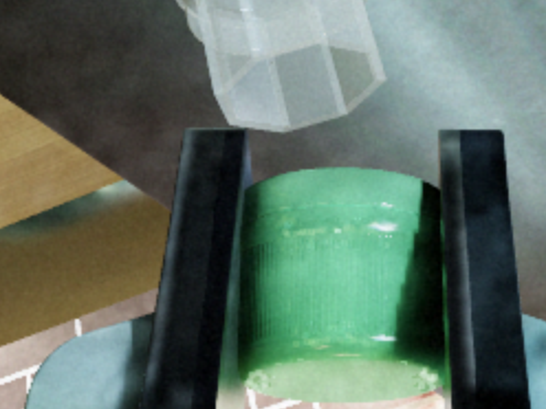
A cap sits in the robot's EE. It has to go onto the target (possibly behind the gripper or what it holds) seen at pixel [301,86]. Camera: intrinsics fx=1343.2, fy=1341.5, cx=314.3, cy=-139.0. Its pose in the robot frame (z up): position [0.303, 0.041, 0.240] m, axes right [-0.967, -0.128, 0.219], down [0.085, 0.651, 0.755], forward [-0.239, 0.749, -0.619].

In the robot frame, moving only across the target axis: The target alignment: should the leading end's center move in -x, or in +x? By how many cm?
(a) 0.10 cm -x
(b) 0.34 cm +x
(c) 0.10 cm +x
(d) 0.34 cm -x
b
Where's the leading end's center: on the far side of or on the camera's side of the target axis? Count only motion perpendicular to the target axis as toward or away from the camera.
Far side
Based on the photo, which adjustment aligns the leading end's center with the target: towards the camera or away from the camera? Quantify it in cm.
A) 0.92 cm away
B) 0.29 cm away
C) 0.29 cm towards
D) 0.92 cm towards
D
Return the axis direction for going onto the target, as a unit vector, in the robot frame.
[0.00, 0.00, -1.00]
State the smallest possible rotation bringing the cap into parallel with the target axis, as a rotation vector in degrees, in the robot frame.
[8, -12, 0]
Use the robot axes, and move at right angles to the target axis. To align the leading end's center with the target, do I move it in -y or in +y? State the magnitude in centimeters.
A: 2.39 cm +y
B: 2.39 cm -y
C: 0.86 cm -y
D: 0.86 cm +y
C
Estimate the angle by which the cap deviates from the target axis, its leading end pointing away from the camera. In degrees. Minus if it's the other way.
-4
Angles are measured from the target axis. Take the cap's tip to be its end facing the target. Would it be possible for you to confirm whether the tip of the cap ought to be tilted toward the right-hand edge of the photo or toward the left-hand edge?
It ought to be tilted toward the left-hand edge.
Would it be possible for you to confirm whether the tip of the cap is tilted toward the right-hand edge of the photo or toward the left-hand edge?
It is tilted toward the right-hand edge.
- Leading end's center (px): [341, 204]
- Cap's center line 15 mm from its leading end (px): [342, 336]
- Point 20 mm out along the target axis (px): [341, 246]
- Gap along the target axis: 1.13 cm
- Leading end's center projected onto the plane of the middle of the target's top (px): [320, 120]
